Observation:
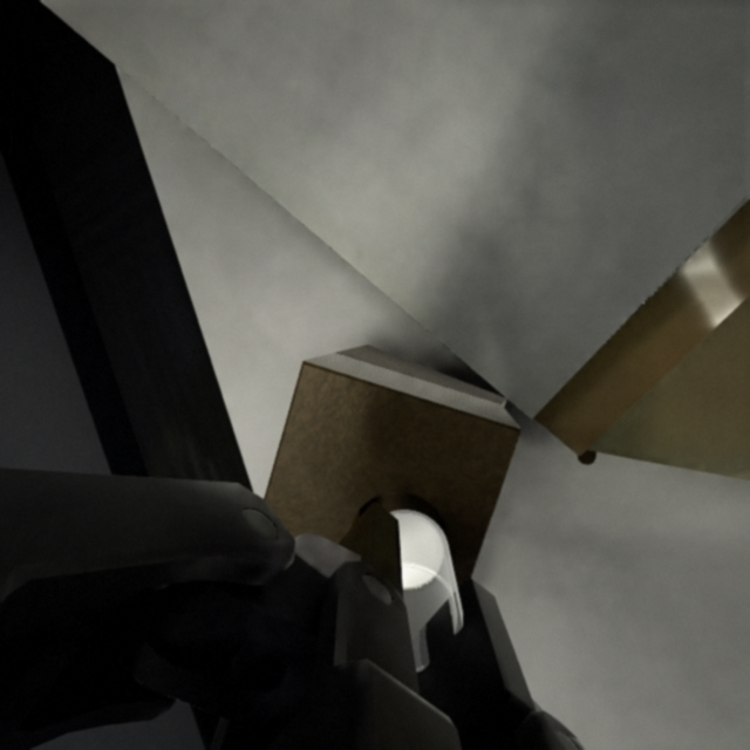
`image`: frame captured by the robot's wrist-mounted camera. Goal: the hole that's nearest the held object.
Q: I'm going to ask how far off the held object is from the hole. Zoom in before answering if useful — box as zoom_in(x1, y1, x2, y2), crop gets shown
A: zoom_in(290, 450, 520, 680)
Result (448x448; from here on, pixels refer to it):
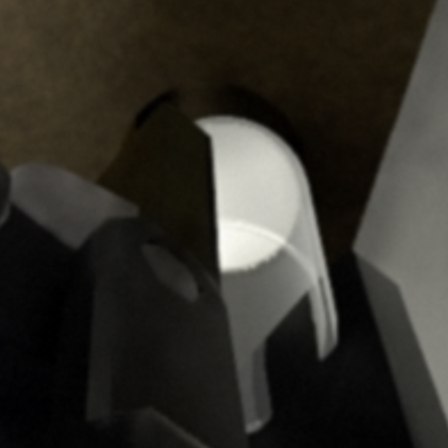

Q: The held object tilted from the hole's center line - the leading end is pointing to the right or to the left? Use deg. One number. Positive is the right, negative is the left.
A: -3

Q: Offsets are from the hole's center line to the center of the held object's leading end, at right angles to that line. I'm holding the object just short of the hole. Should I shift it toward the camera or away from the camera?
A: I should shift it toward the camera.

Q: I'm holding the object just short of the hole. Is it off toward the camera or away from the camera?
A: It's off away from the camera.

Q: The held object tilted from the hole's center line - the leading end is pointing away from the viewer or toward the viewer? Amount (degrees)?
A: 0°

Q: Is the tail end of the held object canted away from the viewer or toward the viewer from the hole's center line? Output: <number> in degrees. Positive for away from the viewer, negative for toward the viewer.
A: 0

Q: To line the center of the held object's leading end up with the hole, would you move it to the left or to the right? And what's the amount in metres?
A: 0.002 m left

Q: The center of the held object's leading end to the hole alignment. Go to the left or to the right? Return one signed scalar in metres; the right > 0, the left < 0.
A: -0.002
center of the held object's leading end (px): (224, 196)
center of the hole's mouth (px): (212, 177)
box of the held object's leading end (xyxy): [141, 114, 308, 275]
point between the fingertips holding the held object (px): (221, 261)
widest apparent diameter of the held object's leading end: 169 px
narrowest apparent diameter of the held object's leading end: 161 px
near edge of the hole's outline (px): (226, 83)
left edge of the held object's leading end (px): (141, 182)
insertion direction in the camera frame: [0.11, -0.09, 0.99]
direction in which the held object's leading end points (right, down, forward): [0.06, -0.10, 0.99]
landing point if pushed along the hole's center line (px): (225, 190)
